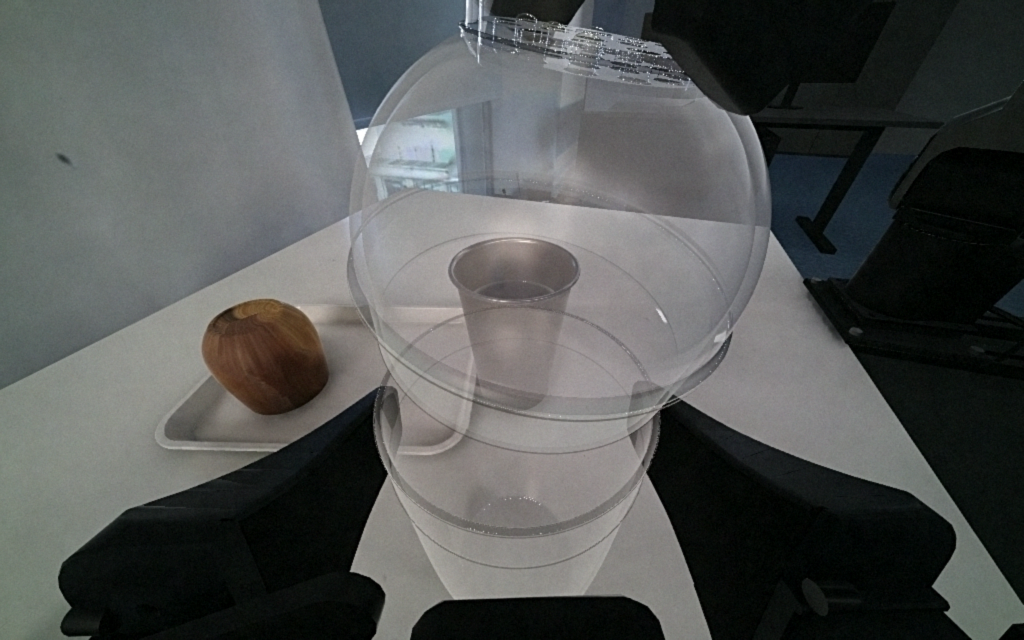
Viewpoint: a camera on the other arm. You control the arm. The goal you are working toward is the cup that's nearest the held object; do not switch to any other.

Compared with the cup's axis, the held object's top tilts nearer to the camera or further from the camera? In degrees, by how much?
7° nearer
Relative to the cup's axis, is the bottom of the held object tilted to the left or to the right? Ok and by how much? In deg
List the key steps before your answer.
Bottom at (530, 310)
50 mm back along its center line: (578, 103)
If it were straight, that would be at (538, 95)
The difference has a component of 37.9 px to the right
At about 5.55 px/mm, that's 37.9 / 5.55 = 6.8 mm
Its top leans asin(6.8 / 50) = 8° that way, so its bottom points to the left
=> 8° left
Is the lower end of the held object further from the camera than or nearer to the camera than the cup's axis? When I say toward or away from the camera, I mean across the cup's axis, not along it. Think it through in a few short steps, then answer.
Bottom at (530, 310), cup at (516, 383)
Gap along the axis ≈ 25.3 mm
Pushed straight in, it lands at (528, 372)
Its miss has a component of 11.2 px further from the camera
Scale that way ≈ 2.34 px/mm
Offset = 11.2 / 2.34 = 4.8 mm
=> further
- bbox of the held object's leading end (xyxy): [376, 233, 677, 454]
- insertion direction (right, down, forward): [0.01, 0.79, 0.61]
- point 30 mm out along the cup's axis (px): (516, 306)
